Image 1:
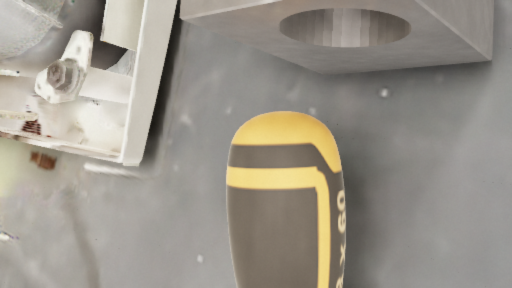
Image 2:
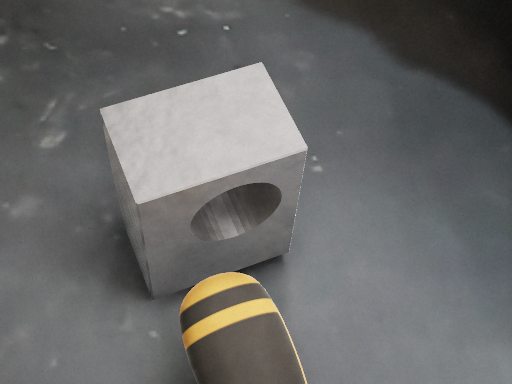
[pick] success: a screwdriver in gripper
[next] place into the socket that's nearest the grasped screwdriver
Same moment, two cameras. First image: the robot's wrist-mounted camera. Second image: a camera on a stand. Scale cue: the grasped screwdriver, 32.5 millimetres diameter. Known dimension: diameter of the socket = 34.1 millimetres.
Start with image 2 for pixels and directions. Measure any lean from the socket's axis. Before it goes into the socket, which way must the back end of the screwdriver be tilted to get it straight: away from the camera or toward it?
The back end must be tilted 9° toward the camera.

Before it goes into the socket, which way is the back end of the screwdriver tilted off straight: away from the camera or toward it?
The back end is tilted 9° away from the camera.

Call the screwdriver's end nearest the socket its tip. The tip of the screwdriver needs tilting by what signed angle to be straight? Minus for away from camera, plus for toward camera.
-9°

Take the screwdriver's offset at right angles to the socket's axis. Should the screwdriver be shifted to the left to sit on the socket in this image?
No

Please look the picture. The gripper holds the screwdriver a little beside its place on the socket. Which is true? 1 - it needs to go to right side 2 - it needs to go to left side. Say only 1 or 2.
1

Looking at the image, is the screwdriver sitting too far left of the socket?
Yes

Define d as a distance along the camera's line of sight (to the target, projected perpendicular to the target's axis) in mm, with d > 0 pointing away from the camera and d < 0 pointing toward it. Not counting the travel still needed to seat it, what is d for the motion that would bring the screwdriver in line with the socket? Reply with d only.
5.1

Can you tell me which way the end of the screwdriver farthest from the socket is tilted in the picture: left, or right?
Left
